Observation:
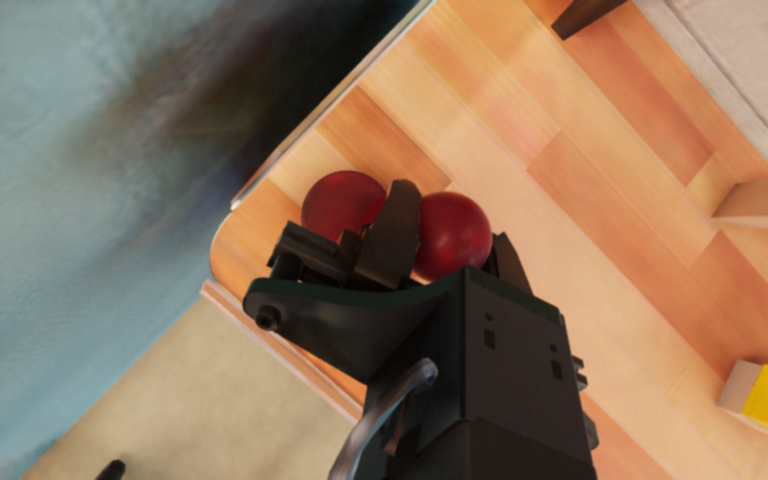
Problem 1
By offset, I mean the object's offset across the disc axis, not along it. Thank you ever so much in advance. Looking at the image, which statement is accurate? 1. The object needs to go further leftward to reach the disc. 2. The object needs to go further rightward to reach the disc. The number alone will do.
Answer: 1

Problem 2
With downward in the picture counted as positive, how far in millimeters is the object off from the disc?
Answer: +8.3 mm

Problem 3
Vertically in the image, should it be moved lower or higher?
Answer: Higher

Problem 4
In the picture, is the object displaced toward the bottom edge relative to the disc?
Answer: Yes
